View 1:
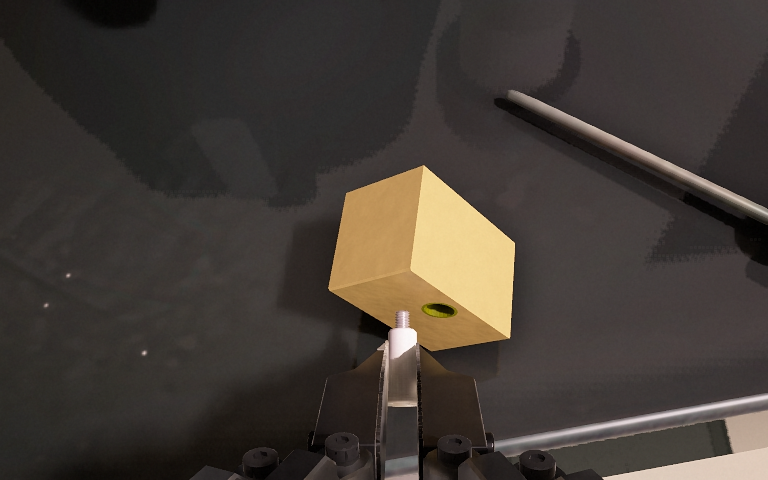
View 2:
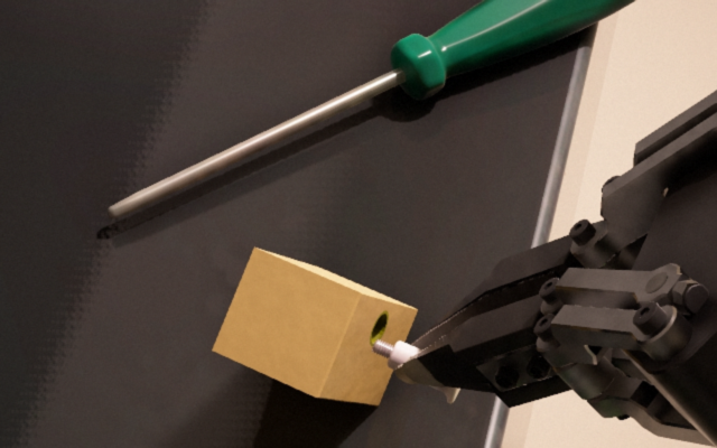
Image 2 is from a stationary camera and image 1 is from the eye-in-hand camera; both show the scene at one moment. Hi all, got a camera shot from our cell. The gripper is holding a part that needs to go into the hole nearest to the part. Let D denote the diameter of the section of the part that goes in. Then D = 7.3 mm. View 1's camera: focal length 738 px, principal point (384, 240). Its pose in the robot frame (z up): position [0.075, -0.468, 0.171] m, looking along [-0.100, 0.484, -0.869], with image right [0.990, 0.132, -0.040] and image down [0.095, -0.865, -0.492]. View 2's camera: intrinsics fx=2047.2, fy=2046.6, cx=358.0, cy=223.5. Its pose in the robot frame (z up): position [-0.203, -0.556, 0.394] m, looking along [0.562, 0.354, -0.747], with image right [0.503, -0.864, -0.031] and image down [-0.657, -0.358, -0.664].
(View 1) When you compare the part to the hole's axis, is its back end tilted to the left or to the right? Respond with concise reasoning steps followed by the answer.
Leading end at (402, 310)
20 mm back along its center line: (402, 390)
If it were straight, that would be at (392, 386)
The difference has a component of 9.9 px to the right
At about 4.09 px/mm, that's 9.9 / 4.09 = 2.4 mm
Its back end leans asin(2.4 / 20) = 7° that way, so its leading end points to the left
Answer: Right
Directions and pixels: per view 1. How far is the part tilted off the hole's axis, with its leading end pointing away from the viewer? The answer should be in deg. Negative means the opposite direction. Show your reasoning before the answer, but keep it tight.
If it were straight, the part would be seen about 66° from end-on
It's seen about 77° from end-on
Its back end leans 77 - 66 = 11° away from the viewer, so its leading end points toward the viewer
Answer: -11
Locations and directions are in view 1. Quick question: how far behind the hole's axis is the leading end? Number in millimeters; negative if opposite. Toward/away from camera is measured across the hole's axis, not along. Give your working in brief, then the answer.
View 1: leading end at (402, 310), hole at (439, 310)
View 2: leading end at (373, 344), hole at (379, 328)
Let g be the gap along the axis, d the offset away from view 1's camera, and s the offset to the right in view 1
s ≈ -9.5 mm
In view 1 it looks 1.2 mm out along the axis: 0.91 g + 0.41 d + 0.01 s = 1.2
In view 2 it looks 4.2 mm across the axis (down is positive): 0.6 d - 0.8 s = 4.2
Solving: g = 4.0 mm, d = -5.7 mm
Answer: -5.7
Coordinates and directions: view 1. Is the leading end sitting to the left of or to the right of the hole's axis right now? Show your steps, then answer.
Leading end at (402, 310), hole at (439, 310)
Gap along the axis ≈ 4.0 mm
Pushed straight in, it lands at (404, 296)
Its miss has a component of 36.6 px to the left
Scale that way ≈ 3.84 px/mm
Offset = 36.6 / 3.84 = 9.5 mm
Answer: Left
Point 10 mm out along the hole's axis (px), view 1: (435, 345)
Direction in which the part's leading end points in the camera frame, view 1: [0.01, -0.95, 0.32]
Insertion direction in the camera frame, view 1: [0.13, -0.87, 0.48]
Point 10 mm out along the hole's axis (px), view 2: (413, 343)
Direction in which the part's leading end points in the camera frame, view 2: [-0.91, -0.40, 0.14]
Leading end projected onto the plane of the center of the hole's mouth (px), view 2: (359, 338)
